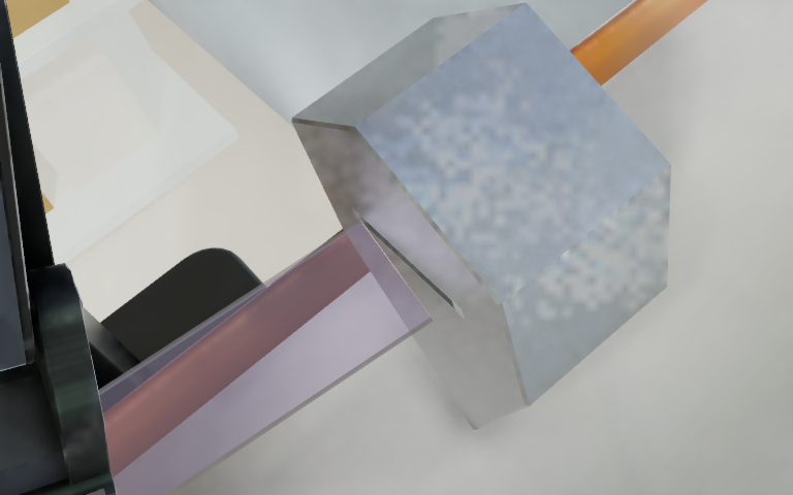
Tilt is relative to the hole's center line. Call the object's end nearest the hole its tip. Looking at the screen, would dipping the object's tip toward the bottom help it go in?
No
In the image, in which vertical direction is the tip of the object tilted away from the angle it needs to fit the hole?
Down
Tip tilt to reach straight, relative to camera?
8° away from the camera.
